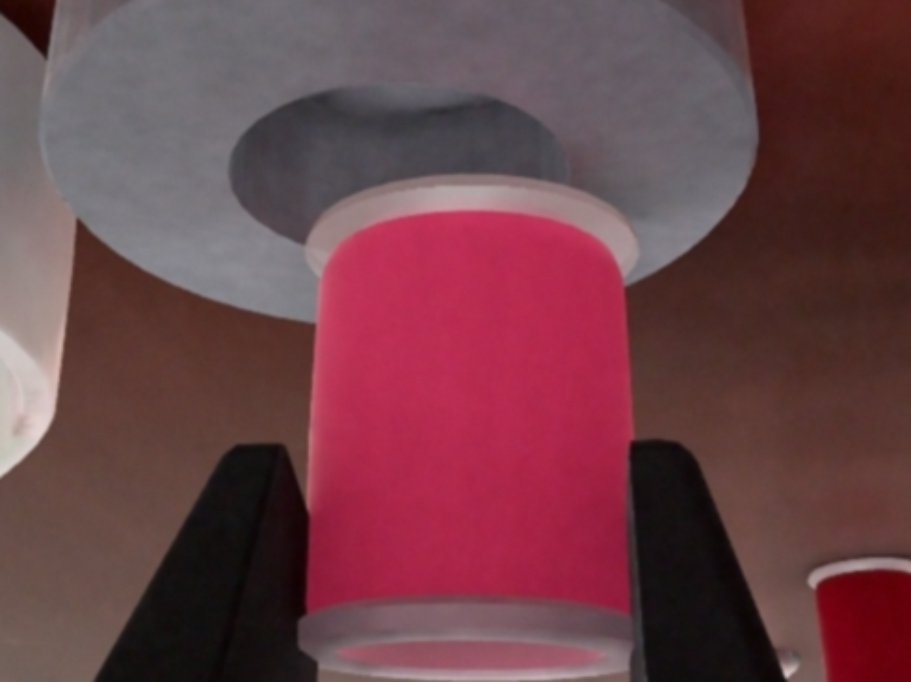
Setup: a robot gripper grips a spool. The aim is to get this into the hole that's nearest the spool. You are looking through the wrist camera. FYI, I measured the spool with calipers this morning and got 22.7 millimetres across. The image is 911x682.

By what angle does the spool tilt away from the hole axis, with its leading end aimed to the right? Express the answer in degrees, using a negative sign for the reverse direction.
1

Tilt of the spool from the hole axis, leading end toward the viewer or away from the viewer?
toward

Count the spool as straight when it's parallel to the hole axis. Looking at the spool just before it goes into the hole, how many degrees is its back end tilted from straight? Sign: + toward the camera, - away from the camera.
-5°

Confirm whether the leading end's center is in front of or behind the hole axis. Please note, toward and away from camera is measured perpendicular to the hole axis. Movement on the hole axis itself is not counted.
in front

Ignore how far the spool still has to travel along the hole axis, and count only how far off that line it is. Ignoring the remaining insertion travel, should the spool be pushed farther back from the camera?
Yes.

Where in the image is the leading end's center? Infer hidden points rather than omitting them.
[471, 245]

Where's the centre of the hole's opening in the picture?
[399, 181]

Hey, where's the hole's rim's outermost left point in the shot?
[229, 182]

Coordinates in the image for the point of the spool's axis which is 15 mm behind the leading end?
[470, 457]

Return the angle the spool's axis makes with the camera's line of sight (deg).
67

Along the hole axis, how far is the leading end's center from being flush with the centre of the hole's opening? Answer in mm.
6 mm

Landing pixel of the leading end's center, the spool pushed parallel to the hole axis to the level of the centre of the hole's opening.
[469, 167]
